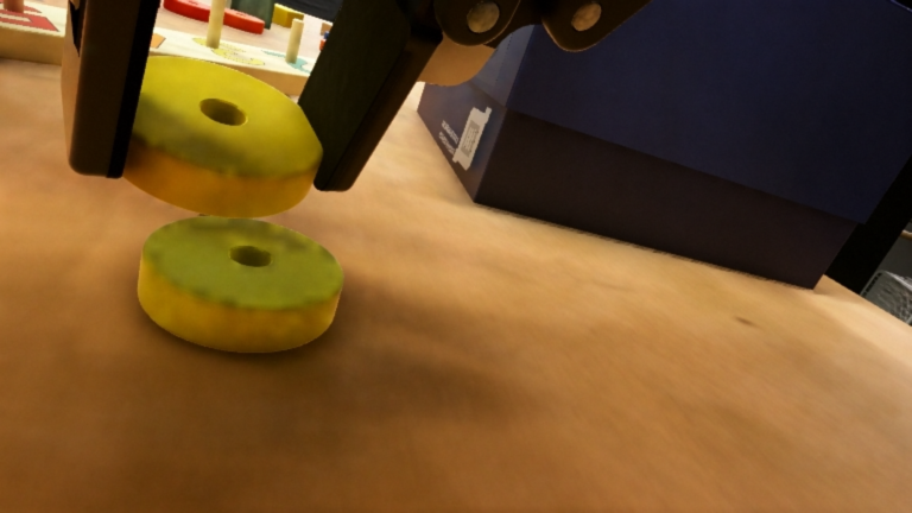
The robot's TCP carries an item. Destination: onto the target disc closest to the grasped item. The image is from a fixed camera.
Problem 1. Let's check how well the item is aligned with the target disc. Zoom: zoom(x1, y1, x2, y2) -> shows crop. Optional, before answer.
zoom(0, 0, 470, 470)
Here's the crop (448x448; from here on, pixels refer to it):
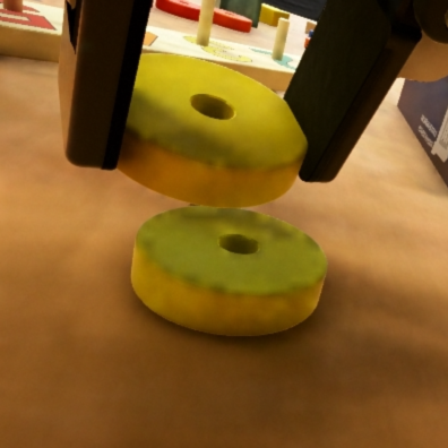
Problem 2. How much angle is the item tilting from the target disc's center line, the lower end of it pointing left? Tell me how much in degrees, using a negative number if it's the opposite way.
5
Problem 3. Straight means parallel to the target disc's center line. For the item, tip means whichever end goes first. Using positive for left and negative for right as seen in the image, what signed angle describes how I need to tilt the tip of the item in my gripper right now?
-5°
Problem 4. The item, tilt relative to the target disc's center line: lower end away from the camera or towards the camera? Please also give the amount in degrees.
15 deg away
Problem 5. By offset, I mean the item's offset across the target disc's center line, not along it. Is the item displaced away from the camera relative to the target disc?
Yes
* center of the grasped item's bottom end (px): (202, 147)
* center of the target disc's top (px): (239, 243)
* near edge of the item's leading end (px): (185, 204)
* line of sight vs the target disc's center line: 62 deg
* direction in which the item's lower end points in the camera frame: [-0.45, 0.71, 0.54]
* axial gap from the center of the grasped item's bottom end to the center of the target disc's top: 15 mm
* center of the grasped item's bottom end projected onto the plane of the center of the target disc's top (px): (191, 217)
